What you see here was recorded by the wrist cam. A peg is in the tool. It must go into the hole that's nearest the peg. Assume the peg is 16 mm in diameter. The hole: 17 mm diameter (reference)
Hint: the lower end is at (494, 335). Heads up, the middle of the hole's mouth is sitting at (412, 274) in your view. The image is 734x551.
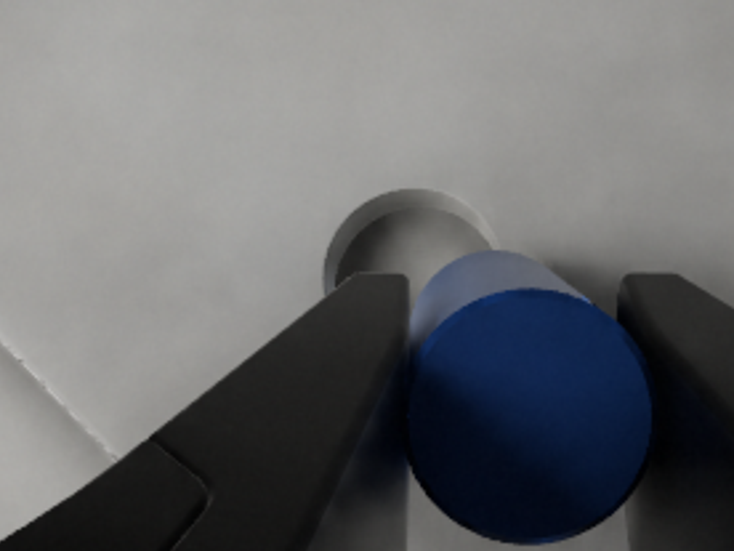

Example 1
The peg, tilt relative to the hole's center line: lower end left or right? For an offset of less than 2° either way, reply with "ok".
left
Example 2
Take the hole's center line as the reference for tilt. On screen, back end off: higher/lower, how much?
Lower, 16°
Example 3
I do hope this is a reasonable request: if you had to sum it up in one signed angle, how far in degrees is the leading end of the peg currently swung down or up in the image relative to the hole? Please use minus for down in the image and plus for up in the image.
+16°
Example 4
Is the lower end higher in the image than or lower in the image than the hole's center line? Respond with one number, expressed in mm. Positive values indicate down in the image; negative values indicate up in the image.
6.7
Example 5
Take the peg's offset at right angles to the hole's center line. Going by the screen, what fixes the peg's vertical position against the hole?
Bring it higher
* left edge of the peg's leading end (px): (408, 336)
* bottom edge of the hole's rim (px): (412, 363)
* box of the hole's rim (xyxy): [324, 189, 500, 362]
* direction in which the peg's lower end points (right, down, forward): [-0.01, -0.07, 1.00]
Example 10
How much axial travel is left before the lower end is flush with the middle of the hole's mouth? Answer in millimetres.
Unclear from nearly end-on: probably 0 to 14 mm. A side view would settle it.
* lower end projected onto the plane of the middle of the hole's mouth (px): (495, 341)
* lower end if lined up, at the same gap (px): (409, 267)
